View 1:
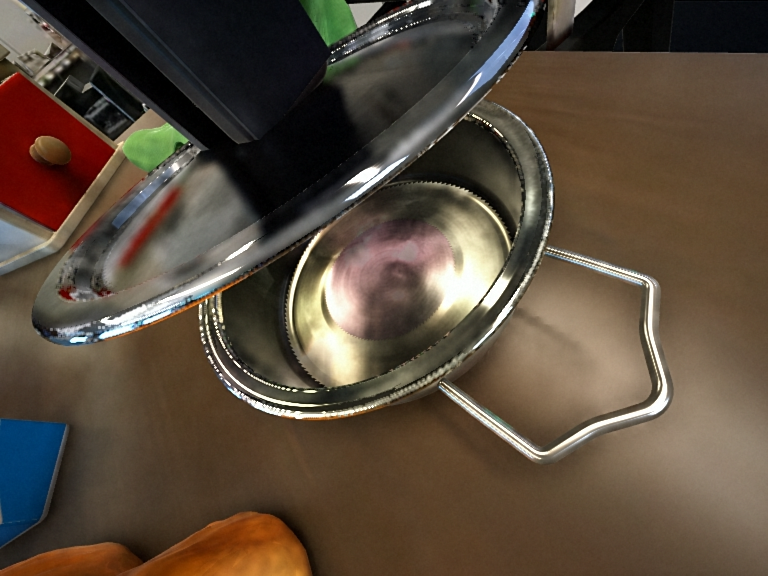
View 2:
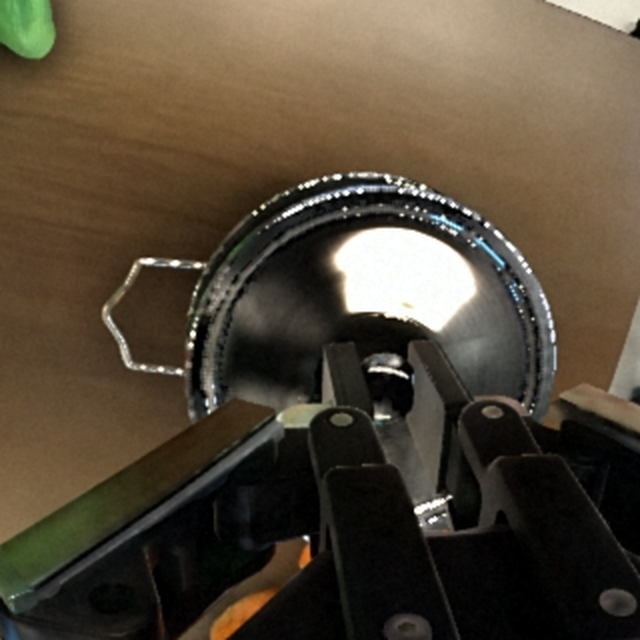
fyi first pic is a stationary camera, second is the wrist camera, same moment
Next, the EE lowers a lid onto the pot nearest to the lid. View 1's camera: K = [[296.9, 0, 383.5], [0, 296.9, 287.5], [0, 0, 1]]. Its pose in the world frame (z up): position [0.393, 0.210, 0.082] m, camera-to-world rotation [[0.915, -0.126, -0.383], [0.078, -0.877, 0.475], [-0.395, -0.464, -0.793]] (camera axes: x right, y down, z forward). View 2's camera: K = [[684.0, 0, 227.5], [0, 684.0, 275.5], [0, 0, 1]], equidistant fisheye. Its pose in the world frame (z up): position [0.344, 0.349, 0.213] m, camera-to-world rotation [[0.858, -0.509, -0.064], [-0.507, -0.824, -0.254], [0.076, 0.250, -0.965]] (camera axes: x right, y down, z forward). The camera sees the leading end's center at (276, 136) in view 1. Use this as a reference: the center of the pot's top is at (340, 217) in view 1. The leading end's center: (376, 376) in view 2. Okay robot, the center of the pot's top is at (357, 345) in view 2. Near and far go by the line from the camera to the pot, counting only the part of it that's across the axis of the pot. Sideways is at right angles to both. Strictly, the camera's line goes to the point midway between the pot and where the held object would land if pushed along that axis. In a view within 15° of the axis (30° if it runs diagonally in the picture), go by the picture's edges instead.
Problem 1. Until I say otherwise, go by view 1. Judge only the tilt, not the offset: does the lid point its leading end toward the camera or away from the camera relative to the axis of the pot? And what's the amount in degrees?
Toward, 10 degrees
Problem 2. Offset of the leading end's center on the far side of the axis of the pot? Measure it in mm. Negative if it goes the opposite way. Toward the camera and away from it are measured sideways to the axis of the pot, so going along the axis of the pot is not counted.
+1.5
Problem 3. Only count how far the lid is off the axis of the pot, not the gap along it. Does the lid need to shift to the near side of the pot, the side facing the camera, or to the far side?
near
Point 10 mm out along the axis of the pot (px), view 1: (319, 190)
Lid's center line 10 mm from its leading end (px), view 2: (382, 387)
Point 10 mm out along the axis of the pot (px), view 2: (366, 357)
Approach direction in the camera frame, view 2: [-0.08, -0.25, 0.97]
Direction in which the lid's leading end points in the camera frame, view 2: [0.05, -0.13, 0.99]
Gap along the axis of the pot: 24.6 mm
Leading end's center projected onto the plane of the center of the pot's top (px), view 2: (352, 343)
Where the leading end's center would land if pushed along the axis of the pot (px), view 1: (338, 214)
